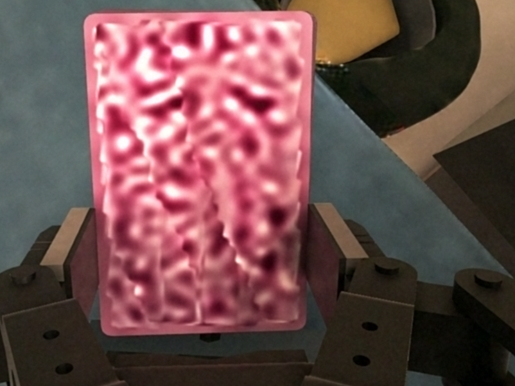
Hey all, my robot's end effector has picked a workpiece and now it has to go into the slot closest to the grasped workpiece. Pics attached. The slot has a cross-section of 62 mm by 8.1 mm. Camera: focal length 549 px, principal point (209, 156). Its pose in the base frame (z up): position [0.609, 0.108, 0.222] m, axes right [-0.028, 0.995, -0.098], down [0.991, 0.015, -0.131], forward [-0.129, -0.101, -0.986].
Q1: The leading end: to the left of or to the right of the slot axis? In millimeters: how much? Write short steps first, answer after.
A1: Leading end at (203, 329), slot at (204, 363)
Gap along the axis ≈ 10.7 mm
Pushed straight in, it lands at (203, 361)
Its miss has a component of 0.4 px left
Scale that way ≈ 3.35 px/mm
Offset = 0.4 / 3.35 = 0.1 mm
Final answer: Left, 0.1 mm

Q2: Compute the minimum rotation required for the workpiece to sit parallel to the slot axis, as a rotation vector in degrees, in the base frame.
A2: [0, 0, 0]

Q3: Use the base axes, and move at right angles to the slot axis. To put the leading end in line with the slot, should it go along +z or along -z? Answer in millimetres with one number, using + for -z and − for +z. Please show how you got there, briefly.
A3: Move right ≈ 0.1 mm, along [-0.04, 0.99, -0.11]
Move to the far side ≈ -0.7 mm, along [-0.32, -0.12, -0.94]
z: 0.1 × -0.11 + -0.7 × -0.94 = 0.6 mm
Final answer: -0.6

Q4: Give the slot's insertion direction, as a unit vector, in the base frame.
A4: [0.95, 0.00, -0.33]

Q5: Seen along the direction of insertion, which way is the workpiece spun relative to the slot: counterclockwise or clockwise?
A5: It's spun counterclockwise.

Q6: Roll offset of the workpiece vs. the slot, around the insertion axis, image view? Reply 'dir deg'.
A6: ccw 8

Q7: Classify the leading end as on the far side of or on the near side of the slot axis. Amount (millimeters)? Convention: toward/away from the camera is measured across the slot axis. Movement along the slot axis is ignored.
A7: Far side, 0.7 mm

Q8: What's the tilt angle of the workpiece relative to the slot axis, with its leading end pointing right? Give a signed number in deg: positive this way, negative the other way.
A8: 0
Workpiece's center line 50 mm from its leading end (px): (203, 163)
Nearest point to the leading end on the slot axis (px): (204, 330)
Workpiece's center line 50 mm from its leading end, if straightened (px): (202, 163)
